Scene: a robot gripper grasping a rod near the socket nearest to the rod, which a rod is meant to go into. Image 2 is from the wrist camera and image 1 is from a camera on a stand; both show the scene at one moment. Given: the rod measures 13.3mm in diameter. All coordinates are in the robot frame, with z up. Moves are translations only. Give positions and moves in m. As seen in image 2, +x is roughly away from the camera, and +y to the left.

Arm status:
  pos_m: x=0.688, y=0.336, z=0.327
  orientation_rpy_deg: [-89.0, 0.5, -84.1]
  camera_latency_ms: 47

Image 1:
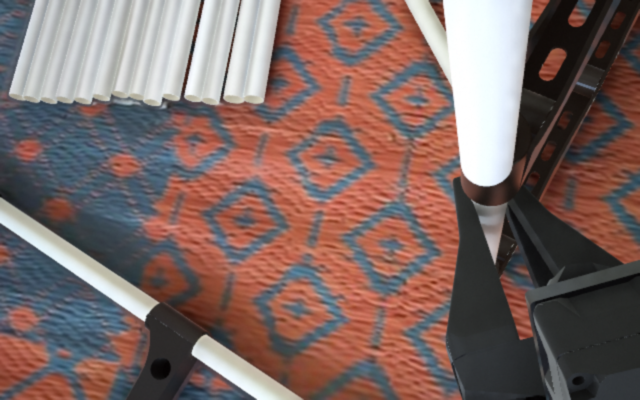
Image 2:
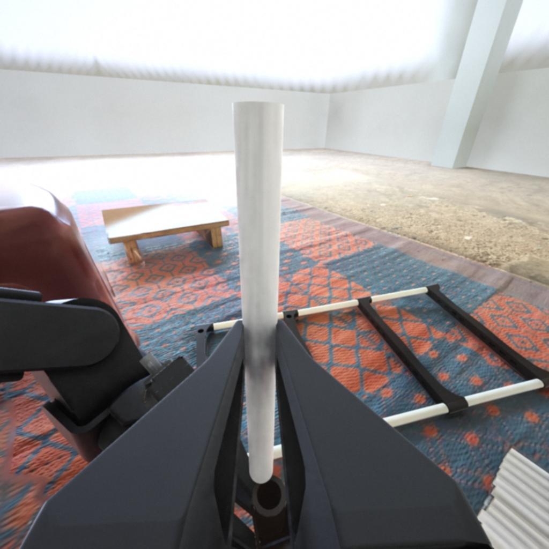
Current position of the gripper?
x=0.688, y=0.336, z=0.327
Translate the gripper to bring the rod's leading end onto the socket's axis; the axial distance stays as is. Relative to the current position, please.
x=-0.009, y=-0.005, z=0.000
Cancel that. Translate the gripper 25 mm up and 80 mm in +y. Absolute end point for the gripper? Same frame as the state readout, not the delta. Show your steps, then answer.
Now at x=0.688, y=0.336, z=0.327
Move by x=0.000, y=0.080, z=0.025
x: 0.688 + 0.000 = 0.688
y: 0.336 + 0.080 = 0.416
z: 0.327 + 0.025 = 0.352
So: x=0.688, y=0.416, z=0.352
